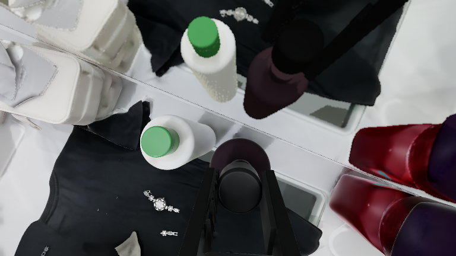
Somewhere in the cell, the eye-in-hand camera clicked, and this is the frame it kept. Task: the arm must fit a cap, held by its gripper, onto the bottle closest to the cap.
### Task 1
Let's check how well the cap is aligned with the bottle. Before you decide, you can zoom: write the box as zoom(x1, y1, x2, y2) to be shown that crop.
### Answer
zoom(180, 130, 280, 230)
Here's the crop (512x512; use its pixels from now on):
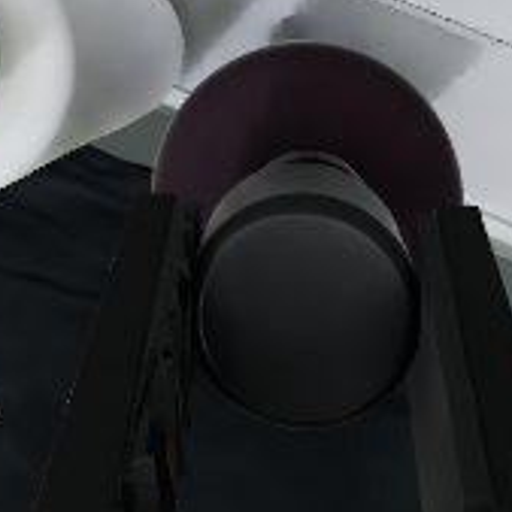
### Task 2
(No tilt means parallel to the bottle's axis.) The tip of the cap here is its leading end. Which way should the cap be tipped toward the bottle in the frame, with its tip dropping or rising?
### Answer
dropping
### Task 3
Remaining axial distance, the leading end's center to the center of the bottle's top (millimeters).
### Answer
Hard to tell when looking along the axis: probably 10 to 28 mm. A look from the side would settle it.
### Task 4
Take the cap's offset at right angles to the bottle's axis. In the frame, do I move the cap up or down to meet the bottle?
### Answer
up
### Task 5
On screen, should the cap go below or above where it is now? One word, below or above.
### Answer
above
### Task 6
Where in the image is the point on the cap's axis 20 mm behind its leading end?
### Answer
[302, 308]
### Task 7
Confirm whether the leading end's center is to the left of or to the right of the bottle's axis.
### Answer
left
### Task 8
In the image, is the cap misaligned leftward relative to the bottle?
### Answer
Yes
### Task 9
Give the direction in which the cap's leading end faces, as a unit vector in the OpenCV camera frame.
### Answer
[0.05, -0.02, 1.00]
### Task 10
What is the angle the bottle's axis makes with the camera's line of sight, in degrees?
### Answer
13°
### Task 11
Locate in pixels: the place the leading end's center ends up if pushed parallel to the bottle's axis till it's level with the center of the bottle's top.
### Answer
[300, 236]
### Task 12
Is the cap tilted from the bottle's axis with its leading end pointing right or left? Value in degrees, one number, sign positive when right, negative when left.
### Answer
0
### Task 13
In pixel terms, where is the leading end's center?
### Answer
[301, 263]
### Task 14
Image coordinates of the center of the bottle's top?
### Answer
[308, 227]
